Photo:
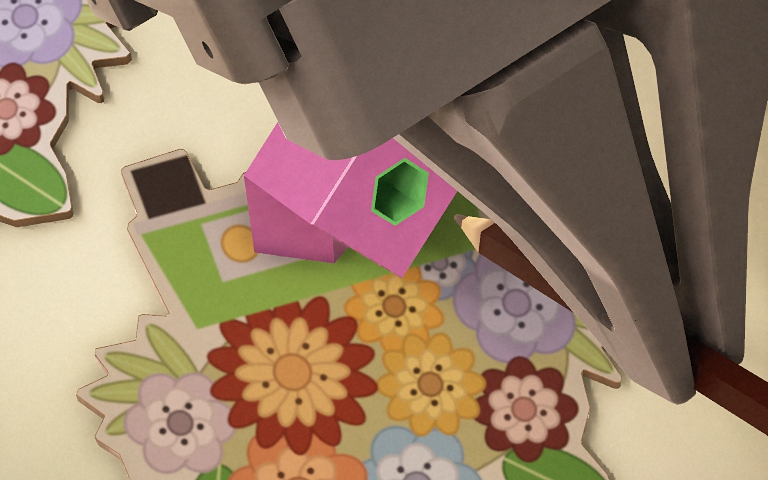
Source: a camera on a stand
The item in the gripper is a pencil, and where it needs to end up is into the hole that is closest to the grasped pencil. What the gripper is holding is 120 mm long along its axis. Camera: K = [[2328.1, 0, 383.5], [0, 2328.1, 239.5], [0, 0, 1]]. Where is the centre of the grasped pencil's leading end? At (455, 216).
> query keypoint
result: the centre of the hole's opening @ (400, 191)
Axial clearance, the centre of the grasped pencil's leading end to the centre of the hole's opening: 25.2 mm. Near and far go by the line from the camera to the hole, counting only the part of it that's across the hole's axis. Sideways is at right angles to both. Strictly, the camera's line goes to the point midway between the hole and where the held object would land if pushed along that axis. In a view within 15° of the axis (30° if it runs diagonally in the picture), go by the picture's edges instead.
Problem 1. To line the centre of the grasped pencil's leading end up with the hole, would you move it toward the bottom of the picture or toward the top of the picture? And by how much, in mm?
down, 1.8 mm
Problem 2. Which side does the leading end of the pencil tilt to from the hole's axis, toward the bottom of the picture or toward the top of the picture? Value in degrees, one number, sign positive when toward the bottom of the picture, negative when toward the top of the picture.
1
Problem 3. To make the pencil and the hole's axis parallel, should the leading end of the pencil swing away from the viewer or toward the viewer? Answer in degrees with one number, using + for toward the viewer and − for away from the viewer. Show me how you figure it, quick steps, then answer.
Leading end at (455, 216)
50 mm back along its center line: (606, 309)
If it were straight, that would be at (609, 316)
The difference has a component of 5.8 px toward the viewer
At about 4.75 px/mm, that's 5.8 / 4.75 = 1.2 mm
Its back end leans asin(1.2 / 50) = 1° that way, so its leading end points away from the viewer
Final answer: 1
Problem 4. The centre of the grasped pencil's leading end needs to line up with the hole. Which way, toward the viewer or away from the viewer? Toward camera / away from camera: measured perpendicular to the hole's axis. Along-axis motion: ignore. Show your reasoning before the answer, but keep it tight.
Leading end at (455, 216), hole at (400, 191)
Gap along the axis ≈ 25.2 mm
Pushed straight in, it lands at (388, 173)
Its miss has a component of 19.5 px toward the viewer
Scale that way ≈ 4.39 px/mm
Offset = 19.5 / 4.39 = 4.4 mm
Final answer: away
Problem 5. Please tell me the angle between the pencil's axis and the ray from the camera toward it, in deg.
35°
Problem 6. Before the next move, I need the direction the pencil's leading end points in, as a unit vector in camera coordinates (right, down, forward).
[-0.46, -0.31, 0.83]
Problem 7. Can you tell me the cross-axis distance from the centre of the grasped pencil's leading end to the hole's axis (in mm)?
4.8 mm
